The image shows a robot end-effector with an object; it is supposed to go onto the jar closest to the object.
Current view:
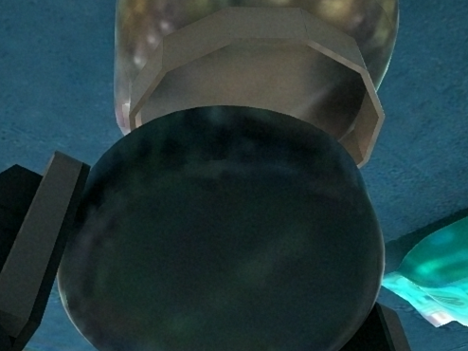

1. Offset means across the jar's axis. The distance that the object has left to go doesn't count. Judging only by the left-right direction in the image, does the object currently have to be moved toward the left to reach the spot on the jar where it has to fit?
No

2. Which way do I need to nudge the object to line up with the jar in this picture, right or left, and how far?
Right, 9.2 mm

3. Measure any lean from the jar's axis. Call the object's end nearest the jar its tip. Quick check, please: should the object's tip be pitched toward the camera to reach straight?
Yes

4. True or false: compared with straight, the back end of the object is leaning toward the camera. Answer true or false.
true

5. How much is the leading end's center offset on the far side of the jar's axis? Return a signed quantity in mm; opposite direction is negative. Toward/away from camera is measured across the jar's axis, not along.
5.6

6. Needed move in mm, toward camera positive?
5.6 mm
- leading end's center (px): [223, 240]
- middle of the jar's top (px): [255, 139]
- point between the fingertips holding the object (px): [215, 263]
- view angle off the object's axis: 43°
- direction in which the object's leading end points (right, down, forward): [-0.02, -0.53, 0.85]
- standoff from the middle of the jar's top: 24.0 mm
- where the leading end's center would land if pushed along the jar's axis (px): [219, 158]
